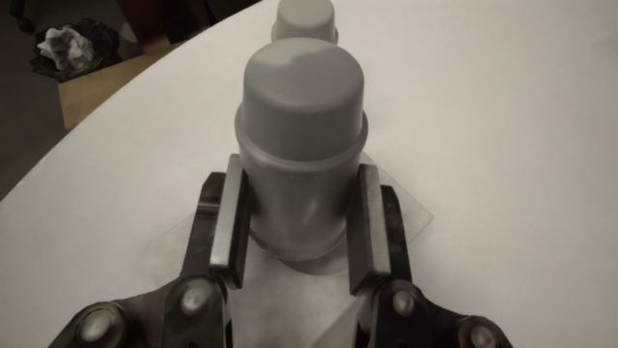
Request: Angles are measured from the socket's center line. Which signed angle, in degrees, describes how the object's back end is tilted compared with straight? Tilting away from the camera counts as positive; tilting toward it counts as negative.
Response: +10°
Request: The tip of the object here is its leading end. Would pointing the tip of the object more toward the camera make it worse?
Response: Yes
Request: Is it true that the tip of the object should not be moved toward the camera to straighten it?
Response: Yes
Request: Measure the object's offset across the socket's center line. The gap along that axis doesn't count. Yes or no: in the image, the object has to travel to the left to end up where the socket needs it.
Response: No
